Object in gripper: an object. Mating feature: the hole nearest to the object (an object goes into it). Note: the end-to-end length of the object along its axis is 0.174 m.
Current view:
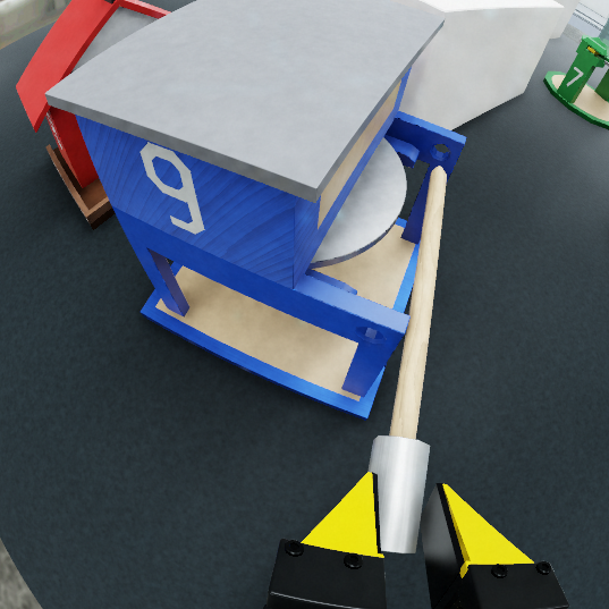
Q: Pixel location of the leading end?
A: (439, 168)

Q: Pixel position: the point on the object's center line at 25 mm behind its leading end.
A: (435, 199)

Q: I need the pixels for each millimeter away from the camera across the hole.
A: 1.4

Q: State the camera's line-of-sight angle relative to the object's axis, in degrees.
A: 37°

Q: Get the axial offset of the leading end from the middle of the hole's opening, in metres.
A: 0.0190 m

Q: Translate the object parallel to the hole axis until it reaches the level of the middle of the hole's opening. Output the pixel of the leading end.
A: (446, 149)

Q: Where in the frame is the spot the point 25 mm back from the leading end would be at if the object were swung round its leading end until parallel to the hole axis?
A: (428, 198)

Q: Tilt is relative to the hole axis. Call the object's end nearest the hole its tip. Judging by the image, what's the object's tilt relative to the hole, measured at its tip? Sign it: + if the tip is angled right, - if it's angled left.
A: -8°

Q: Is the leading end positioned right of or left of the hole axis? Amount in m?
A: right, 0.0026 m

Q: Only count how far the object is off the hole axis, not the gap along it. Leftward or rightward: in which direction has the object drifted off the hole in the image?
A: Rightward

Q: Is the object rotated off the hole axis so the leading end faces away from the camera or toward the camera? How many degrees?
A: away, 3°

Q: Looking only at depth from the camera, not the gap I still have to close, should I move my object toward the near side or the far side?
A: Toward the far side.

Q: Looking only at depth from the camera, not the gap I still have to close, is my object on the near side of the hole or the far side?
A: It's on the near side.
